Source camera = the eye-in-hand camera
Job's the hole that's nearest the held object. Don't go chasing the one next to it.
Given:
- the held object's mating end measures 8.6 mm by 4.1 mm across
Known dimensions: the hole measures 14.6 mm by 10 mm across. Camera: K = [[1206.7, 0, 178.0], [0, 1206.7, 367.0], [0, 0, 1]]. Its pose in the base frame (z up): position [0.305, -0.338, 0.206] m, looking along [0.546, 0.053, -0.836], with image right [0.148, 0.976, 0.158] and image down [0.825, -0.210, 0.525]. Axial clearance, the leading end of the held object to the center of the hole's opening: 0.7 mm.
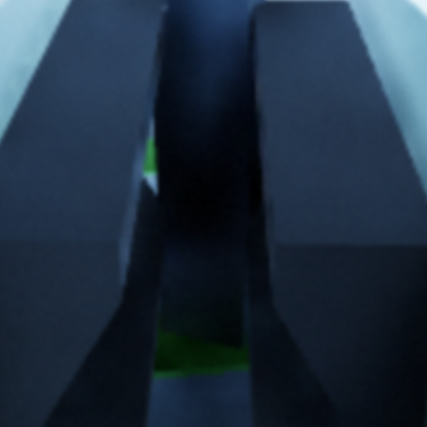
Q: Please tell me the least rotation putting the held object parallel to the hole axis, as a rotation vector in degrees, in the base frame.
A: [1, 4, 1]

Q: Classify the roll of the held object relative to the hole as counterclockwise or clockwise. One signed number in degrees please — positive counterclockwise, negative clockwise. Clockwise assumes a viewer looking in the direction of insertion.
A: -37.4

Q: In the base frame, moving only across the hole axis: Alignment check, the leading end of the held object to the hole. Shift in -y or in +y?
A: +y

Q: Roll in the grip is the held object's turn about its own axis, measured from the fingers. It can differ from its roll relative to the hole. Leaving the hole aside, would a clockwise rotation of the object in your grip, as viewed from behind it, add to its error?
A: Yes

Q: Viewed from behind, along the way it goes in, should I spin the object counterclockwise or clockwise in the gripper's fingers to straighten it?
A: counterclockwise

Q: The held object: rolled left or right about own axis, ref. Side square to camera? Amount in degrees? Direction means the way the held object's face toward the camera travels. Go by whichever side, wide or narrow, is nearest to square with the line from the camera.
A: Left, 26.5°

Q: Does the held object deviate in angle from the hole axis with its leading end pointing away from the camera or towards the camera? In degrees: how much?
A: Towards, 4.7°

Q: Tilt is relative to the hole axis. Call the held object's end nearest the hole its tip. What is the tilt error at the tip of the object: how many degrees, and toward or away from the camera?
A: 4.7° toward the camera
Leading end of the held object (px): (211, 332)
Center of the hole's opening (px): (217, 336)
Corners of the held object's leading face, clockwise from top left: (161, 331), (181, 315), (261, 333), (242, 350)
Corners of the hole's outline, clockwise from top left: (130, 316), (282, 303), (309, 358), (145, 373)
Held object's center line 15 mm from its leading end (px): (213, 172)
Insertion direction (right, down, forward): [0.01, 0.85, 0.53]
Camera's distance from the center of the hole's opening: 11.0 cm
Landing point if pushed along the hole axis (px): (211, 339)
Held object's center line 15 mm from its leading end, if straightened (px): (212, 178)
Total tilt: 4.7°
